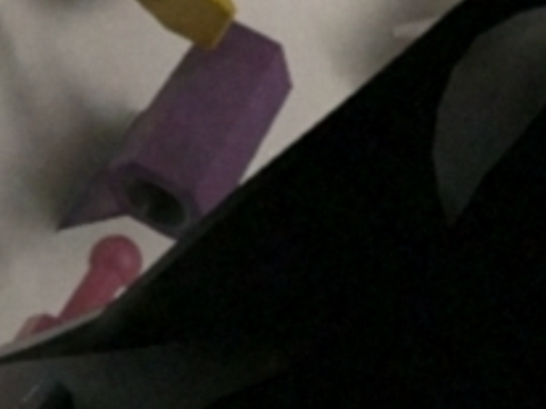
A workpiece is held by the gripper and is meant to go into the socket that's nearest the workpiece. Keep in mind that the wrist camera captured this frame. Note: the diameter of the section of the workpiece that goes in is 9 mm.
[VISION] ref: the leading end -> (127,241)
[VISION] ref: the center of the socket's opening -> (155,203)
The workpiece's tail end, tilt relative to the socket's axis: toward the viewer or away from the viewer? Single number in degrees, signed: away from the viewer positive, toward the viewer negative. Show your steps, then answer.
Leading end at (127,241)
10 mm back along its center line: (98,287)
If it were straight, that would be at (97,289)
The difference has a component of 2.8 px toward the viewer
At about 2.19 px/mm, that's 2.8 / 2.19 = 1.3 mm
Its tail end leans asin(1.3 / 10) = 7° that way, so its leading end points away from the viewer
Answer: -7
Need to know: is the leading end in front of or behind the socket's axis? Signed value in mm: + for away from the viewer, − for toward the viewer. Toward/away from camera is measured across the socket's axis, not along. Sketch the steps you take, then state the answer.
Leading end at (127,241), socket at (155,203)
Gap along the axis ≈ 5.1 mm
Pushed straight in, it lands at (142,218)
Its miss has a component of 19.3 px away from the viewer
Scale that way ≈ 2.83 px/mm
Offset = 19.3 / 2.83 = 6.8 mm
Answer: +6.8
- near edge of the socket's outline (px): (164,188)
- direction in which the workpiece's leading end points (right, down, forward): [0.44, -0.68, 0.59]
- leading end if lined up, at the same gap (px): (139,227)
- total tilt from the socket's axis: 7 deg
